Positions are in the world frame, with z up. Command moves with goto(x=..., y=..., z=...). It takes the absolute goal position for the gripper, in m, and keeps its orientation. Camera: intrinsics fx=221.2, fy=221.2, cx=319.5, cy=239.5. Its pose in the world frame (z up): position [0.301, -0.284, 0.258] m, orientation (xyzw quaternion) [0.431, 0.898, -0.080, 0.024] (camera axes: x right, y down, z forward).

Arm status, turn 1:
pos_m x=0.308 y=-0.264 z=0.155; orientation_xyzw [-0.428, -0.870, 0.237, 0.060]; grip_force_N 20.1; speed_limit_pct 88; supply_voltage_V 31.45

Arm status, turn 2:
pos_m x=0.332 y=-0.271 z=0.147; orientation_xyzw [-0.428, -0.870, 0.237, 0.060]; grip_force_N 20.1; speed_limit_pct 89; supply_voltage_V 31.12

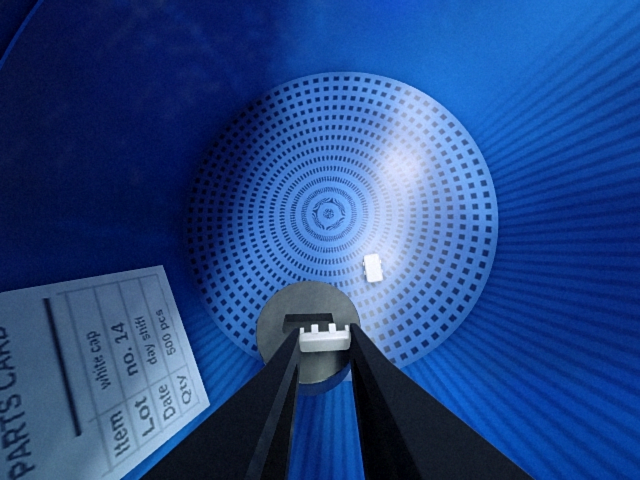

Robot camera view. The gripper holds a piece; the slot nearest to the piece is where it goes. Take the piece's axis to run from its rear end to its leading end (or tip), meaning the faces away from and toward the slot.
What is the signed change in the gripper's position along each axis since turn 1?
x=0.024 y=-0.007 z=-0.008
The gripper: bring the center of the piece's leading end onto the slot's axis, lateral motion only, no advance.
goto(x=0.330, y=-0.285, z=0.140)
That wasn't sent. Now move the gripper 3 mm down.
goto(x=0.332, y=-0.271, z=0.144)
